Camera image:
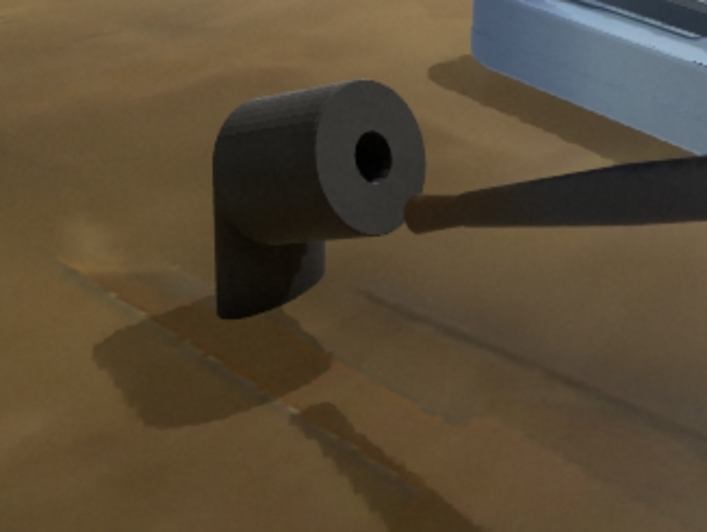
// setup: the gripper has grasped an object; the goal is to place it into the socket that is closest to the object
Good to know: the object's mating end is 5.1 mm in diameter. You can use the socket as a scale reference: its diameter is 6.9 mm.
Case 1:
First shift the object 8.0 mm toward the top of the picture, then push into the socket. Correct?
Yes. It's already straight, so go ahead.
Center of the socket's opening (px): (373, 157)
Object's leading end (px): (417, 214)
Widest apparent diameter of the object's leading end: 40 px
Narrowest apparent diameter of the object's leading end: 26 px
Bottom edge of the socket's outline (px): (376, 183)
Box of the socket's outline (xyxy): [354, 130, 392, 183]
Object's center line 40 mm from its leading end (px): (693, 190)
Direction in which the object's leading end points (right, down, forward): [-0.81, 0.09, 0.57]
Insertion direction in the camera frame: [-0.81, 0.10, 0.58]
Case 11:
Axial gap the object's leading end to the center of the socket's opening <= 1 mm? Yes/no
No
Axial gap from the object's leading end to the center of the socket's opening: 6.4 mm
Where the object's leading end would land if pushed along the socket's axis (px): (381, 217)
